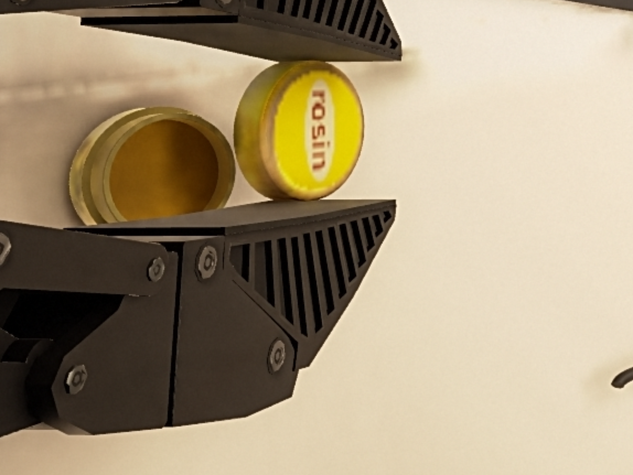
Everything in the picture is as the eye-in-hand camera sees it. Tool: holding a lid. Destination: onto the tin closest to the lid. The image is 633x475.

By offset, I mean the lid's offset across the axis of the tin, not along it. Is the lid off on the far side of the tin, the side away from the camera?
Yes
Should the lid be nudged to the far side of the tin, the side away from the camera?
No
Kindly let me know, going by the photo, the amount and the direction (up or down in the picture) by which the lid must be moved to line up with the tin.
Down, 9.0 mm
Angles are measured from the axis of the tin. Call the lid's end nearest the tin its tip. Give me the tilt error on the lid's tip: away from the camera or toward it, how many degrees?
Toward the camera, 17°
